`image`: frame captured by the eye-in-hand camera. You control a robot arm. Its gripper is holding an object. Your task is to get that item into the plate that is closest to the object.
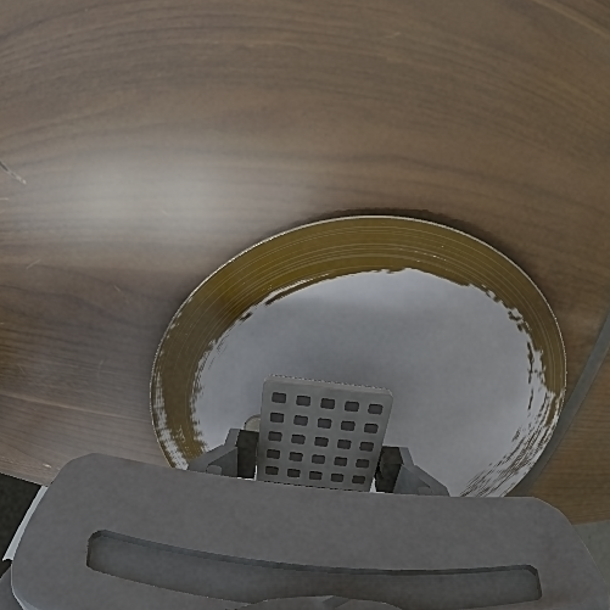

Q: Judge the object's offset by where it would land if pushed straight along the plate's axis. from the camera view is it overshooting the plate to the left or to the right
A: to the left

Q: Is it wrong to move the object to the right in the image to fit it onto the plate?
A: No

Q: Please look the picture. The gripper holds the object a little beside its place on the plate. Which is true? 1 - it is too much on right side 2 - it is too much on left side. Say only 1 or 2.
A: 2

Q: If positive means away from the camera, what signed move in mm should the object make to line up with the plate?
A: +25.4 mm

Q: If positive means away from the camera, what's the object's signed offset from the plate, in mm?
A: -25.4 mm

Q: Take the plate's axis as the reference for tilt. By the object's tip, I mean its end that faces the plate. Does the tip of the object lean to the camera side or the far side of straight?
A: It leans to the far side, by 10°.
